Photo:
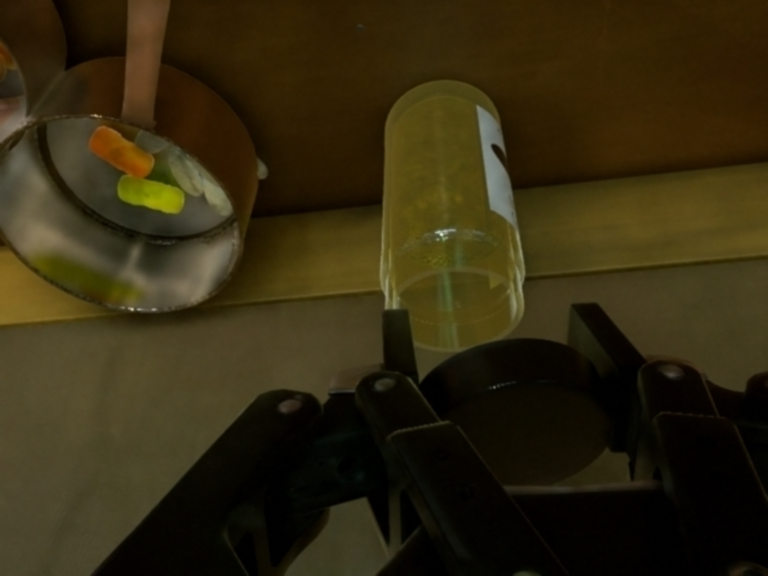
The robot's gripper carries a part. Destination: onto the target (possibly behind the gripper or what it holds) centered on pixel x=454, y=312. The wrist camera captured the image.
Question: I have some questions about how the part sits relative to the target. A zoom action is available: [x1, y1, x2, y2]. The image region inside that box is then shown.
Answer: [290, 140, 690, 540]
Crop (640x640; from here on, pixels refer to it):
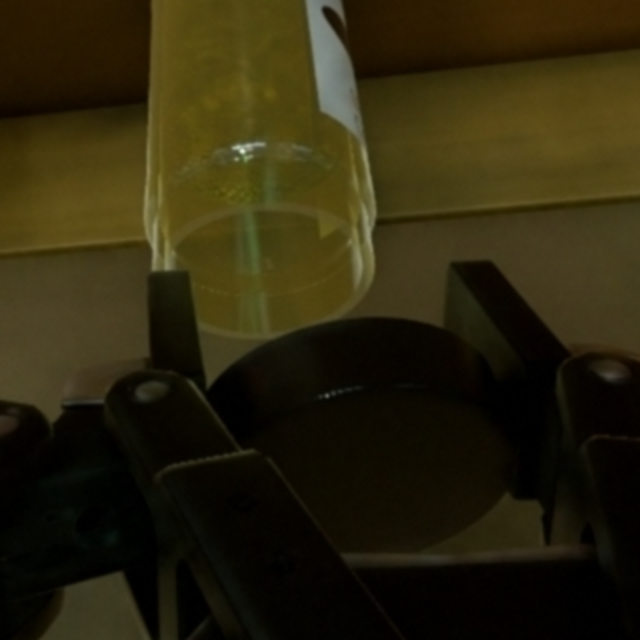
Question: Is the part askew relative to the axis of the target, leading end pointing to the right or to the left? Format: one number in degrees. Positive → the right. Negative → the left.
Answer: -6
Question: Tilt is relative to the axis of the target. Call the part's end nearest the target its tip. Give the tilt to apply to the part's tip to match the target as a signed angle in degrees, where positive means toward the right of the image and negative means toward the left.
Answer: +6°
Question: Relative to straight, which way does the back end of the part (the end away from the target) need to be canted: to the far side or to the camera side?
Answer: Far side
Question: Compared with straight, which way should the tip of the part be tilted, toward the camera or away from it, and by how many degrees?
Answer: Toward the camera, 6°
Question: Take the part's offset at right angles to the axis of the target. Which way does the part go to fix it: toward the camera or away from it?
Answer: Away from the camera, 7 mm.
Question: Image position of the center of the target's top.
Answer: (262, 276)
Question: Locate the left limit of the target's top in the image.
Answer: (153, 285)
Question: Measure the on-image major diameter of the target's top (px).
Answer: 223 px
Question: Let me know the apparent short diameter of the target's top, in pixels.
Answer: 137 px
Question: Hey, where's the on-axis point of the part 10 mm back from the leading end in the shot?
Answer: (357, 476)
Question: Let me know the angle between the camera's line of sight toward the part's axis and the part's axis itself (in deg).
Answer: 55°
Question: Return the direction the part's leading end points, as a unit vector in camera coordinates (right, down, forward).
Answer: [-0.06, -0.68, 0.73]
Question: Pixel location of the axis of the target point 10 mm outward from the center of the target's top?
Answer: (265, 322)
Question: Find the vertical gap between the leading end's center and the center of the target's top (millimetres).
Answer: 33 mm
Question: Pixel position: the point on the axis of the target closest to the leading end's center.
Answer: (274, 447)
